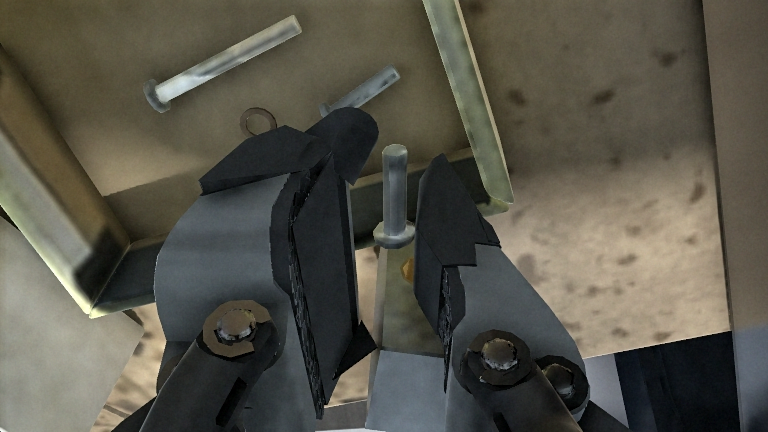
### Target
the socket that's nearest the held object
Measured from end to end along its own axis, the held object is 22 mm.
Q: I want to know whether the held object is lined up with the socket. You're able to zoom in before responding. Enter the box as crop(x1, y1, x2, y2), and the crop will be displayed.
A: crop(280, 100, 490, 310)
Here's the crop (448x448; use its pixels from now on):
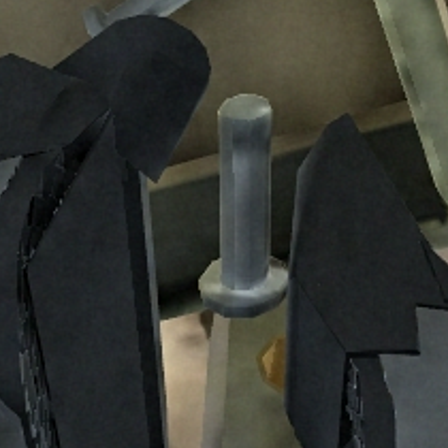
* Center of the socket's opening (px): (317, 365)
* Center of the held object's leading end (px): (245, 290)
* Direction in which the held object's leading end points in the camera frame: [0.01, 0.78, 0.63]
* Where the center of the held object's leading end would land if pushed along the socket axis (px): (230, 368)
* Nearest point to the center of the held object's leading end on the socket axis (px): (335, 289)
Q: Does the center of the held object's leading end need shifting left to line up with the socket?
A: No
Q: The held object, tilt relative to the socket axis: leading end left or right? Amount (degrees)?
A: 8° right
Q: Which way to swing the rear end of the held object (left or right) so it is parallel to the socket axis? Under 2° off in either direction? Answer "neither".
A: Right
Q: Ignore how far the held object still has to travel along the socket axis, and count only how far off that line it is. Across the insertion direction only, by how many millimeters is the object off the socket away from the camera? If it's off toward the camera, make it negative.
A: -3.9 mm
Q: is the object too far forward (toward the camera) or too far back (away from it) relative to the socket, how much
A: too far forward, 3.9 mm
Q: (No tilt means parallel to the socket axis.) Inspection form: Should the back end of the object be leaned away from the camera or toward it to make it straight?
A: The back end should be leaned 7° away from the camera.
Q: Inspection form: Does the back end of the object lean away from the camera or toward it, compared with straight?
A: The back end leans 7° toward the camera.
